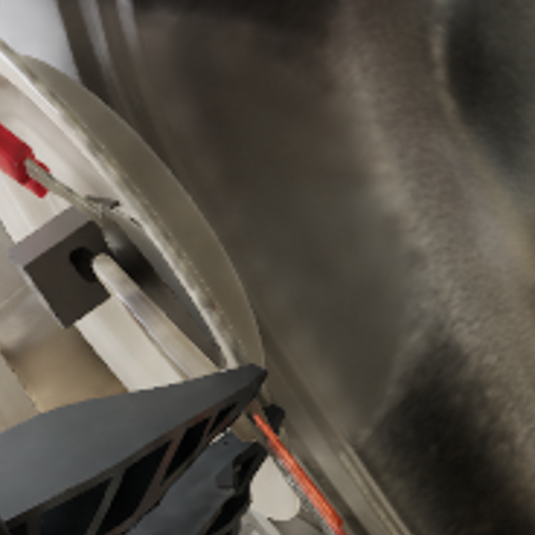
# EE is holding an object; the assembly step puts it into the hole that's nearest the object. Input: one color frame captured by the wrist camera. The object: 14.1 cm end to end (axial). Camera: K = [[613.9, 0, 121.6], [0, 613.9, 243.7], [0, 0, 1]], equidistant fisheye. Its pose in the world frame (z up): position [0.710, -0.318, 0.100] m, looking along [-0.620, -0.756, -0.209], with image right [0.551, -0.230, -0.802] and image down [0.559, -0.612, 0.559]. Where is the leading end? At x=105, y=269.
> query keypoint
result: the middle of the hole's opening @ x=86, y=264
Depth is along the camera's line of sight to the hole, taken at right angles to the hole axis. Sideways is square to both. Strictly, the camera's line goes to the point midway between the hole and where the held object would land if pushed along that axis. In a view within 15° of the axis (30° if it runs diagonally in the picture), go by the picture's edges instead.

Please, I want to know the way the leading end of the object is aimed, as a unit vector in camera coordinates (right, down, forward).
[-0.29, -0.28, 0.91]
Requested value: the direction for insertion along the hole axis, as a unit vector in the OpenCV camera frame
[-0.34, -0.14, 0.93]
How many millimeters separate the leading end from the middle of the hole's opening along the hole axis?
Unclear from this far: about 0 to 23 mm. A closer look would settle it.
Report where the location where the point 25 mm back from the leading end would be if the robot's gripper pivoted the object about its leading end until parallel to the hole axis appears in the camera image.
x=131, y=284
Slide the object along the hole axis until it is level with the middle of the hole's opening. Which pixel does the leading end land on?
x=89, y=260
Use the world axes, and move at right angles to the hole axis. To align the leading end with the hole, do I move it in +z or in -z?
+z
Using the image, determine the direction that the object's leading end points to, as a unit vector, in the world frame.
[-0.89, -0.45, -0.11]
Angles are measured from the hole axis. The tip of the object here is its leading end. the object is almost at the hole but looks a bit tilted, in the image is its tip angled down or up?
its tip is angled up.
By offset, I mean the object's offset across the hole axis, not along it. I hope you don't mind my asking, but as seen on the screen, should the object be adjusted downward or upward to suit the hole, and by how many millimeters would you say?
Downward, 2 mm
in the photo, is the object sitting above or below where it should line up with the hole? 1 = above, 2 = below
1
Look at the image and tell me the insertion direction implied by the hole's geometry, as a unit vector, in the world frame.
[-0.84, -0.53, 0.00]
